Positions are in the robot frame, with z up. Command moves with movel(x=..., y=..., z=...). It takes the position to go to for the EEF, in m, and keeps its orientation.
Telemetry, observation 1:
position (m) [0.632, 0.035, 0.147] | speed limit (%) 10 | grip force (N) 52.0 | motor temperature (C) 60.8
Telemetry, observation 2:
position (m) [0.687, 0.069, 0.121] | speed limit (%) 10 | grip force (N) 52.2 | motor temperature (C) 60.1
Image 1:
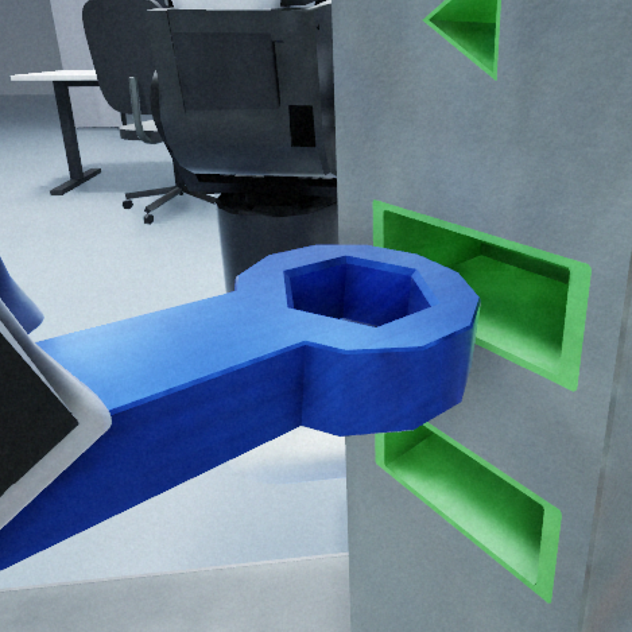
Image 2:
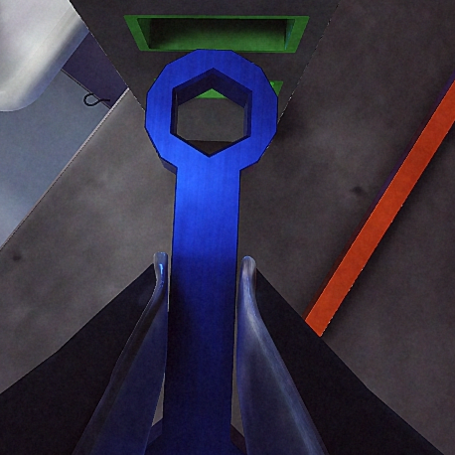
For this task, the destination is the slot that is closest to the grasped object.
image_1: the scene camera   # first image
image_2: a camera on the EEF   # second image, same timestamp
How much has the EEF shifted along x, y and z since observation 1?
[0.055, 0.034, -0.026]
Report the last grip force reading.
52.2 N
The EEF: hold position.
movel(x=0.687, y=0.069, z=0.121)
